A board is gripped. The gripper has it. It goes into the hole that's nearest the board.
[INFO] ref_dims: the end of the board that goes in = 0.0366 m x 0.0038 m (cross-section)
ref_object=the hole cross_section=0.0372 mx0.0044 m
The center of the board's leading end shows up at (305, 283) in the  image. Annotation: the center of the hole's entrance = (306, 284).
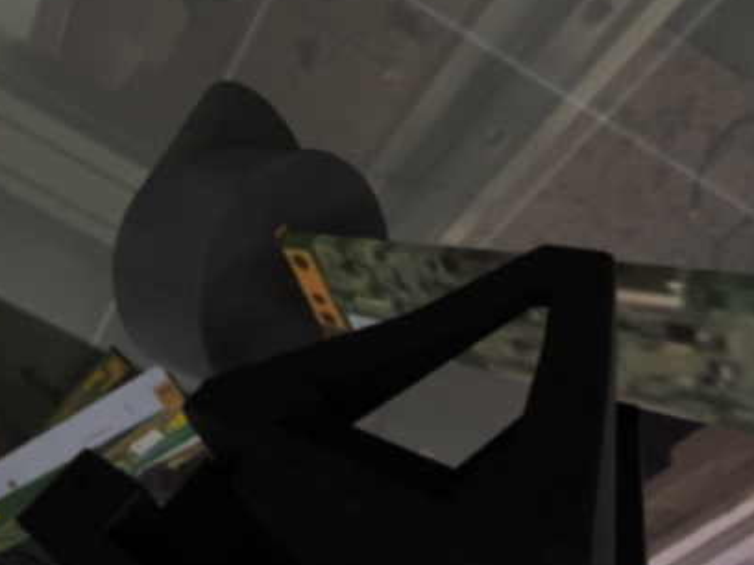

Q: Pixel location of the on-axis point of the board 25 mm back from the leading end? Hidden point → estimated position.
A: (374, 295)
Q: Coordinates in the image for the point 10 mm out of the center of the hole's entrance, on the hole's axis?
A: (331, 289)
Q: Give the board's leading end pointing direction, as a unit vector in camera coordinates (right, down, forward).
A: [-0.70, -0.11, 0.71]
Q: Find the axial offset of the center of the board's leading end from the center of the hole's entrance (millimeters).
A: 1.3 mm
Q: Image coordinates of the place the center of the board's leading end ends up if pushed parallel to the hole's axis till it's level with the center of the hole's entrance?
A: (302, 283)
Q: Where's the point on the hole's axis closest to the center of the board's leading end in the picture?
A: (309, 284)
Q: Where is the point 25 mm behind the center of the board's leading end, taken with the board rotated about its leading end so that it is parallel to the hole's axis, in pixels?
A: (371, 298)
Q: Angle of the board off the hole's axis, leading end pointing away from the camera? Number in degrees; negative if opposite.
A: -2
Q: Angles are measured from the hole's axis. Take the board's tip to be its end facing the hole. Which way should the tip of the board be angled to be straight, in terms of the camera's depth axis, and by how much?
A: Away from the camera, 2°
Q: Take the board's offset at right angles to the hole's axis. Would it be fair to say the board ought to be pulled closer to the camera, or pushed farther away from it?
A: pushed
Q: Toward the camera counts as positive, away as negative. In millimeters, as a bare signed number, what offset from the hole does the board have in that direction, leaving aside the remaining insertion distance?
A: 1.9
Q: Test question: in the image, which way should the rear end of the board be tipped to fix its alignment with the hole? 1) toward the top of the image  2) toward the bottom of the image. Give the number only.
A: 2
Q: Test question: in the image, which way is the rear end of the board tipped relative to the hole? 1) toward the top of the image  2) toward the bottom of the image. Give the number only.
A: 1
